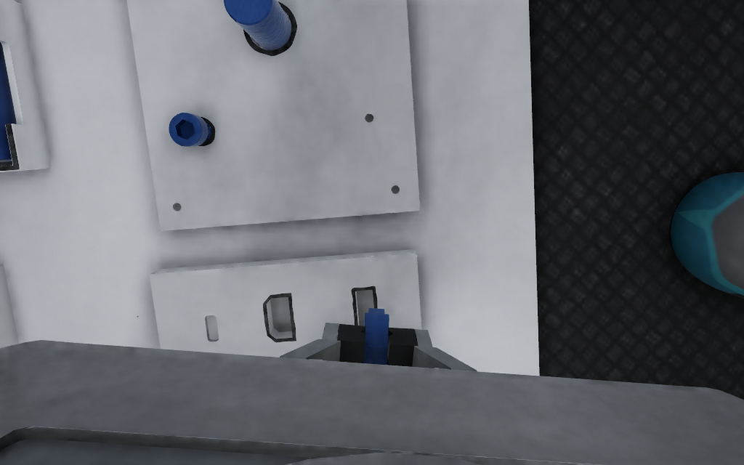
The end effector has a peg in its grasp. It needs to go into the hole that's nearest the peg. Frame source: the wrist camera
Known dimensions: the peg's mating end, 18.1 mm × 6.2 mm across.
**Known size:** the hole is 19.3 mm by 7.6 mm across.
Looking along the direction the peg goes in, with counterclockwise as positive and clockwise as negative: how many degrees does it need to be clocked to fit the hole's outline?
8°
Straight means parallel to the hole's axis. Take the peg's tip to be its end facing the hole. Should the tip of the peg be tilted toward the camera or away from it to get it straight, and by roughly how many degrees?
Away from the camera, 4°
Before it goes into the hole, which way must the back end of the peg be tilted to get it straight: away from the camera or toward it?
The back end must be tilted 4° toward the camera.
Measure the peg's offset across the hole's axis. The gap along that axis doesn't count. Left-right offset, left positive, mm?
-3.9 mm
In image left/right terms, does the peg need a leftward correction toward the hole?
Yes
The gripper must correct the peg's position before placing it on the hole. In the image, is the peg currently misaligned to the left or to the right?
To the right
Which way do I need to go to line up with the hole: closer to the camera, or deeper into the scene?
Closer to the camera.
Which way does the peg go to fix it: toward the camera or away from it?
Toward the camera, 2.1 mm.
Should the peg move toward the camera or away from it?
toward
